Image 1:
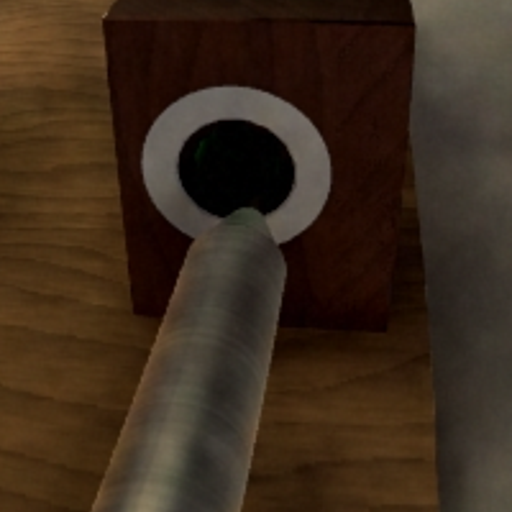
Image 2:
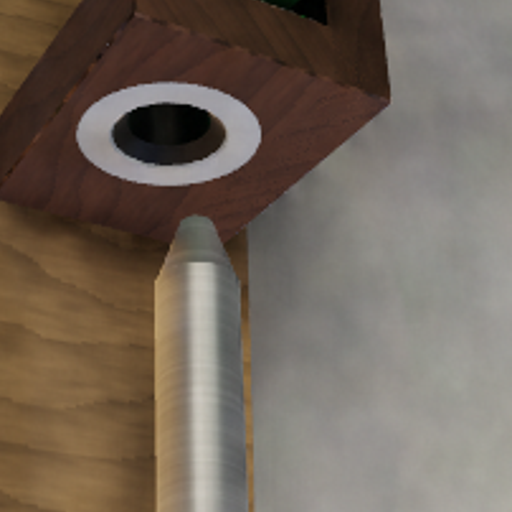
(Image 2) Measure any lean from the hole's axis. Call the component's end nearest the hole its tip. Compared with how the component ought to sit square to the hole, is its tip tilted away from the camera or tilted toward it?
Away from the camera
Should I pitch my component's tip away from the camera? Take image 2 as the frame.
No.
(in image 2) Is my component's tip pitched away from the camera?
Yes.
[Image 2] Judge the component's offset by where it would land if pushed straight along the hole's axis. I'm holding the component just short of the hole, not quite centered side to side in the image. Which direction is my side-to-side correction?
Leftward.
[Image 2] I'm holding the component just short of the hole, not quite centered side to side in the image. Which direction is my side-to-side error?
Rightward.
